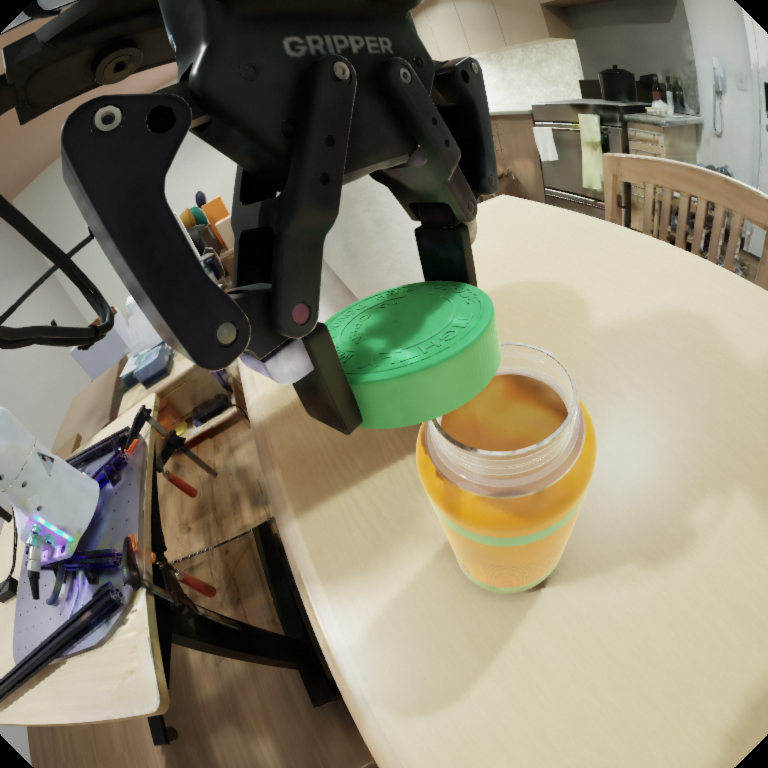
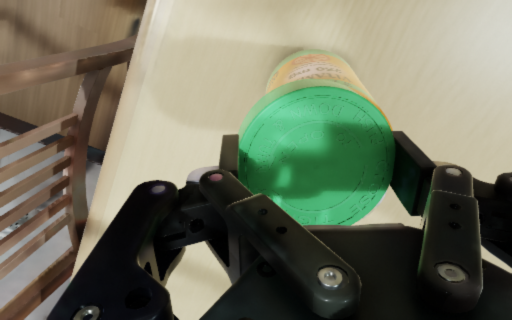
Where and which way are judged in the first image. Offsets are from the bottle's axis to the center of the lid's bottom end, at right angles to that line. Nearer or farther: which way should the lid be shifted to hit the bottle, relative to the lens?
Nearer
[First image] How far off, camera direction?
5 mm too far from the camera.
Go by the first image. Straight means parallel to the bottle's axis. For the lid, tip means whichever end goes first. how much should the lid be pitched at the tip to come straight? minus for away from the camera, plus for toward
-8°
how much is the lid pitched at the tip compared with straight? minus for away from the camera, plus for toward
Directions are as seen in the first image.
+8°
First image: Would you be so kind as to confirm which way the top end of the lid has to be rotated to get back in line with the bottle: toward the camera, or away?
Toward
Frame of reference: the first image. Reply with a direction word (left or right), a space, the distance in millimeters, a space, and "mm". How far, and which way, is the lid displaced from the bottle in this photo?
left 33 mm
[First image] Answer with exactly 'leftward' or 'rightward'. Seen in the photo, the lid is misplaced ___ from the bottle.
leftward
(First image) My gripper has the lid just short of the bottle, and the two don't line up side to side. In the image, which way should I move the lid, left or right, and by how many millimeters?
Right, 33 mm
